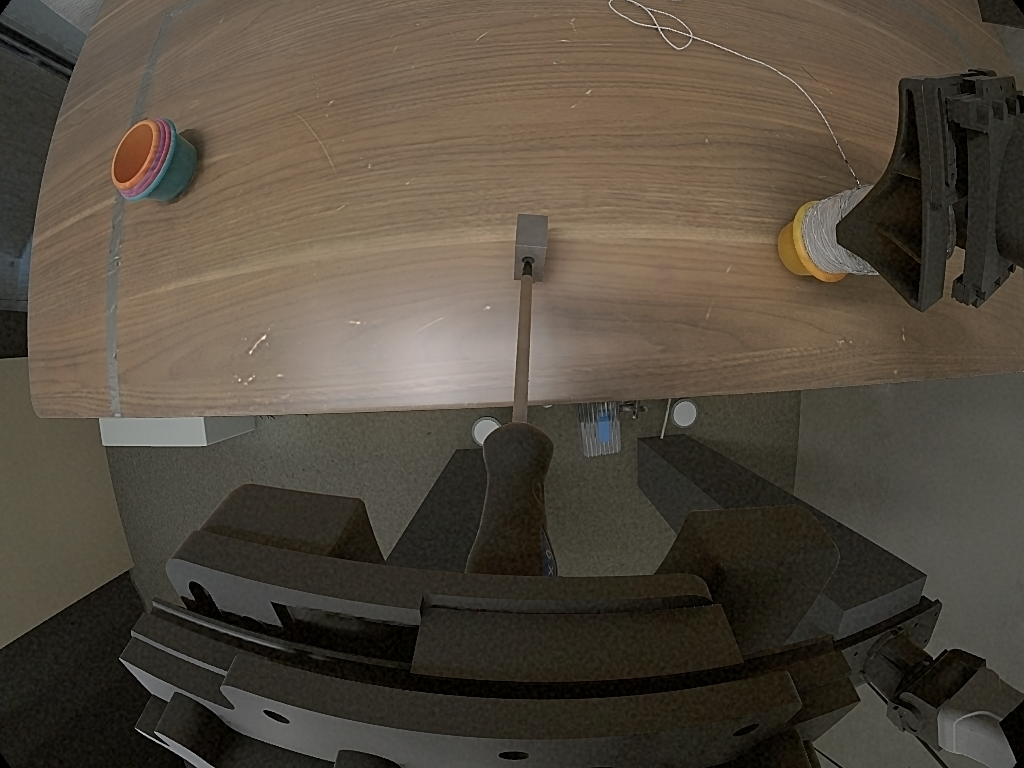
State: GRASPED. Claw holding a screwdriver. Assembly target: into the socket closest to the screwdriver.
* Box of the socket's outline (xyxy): [522, 256, 534, 264]
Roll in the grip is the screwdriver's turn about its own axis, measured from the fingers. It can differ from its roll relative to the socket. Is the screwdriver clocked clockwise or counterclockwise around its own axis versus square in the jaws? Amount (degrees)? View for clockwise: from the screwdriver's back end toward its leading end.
Hard to tell from this view: somewhere between 20 degrees clockwise and 15 degrees counterclockwise. A closer look or another angle would help.
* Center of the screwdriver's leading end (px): [527, 261]
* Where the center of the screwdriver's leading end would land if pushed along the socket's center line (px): [527, 261]
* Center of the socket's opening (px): [528, 260]
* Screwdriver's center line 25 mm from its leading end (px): [525, 293]
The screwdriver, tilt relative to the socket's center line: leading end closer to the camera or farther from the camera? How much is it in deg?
10 degrees farther
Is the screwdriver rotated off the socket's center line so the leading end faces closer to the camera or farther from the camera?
Farther
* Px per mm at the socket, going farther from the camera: 1.1
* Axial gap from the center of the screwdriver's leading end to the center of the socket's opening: 0 mm
